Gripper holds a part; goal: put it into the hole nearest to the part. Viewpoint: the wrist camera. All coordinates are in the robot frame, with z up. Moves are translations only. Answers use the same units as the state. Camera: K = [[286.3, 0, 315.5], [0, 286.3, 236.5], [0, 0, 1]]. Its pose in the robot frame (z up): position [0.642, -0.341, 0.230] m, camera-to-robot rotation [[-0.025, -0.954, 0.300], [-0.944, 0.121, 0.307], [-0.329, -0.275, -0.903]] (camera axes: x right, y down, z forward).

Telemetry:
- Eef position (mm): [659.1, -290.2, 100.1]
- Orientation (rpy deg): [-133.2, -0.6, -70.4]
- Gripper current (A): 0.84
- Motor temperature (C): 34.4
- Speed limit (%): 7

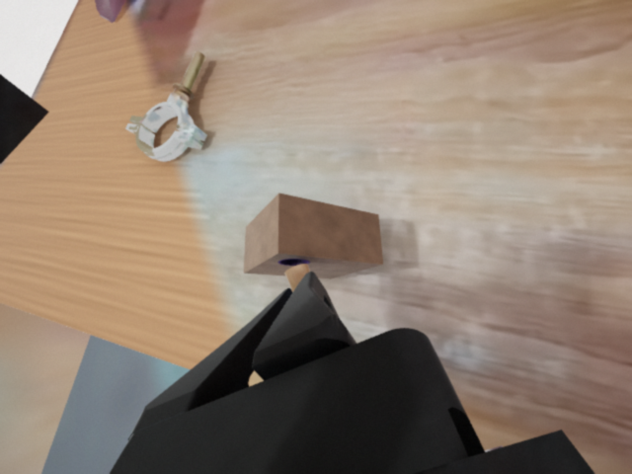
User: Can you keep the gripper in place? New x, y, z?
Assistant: [659.1, -290.2, 100.1]
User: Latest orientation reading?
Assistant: [-133.2, -0.6, -70.4]
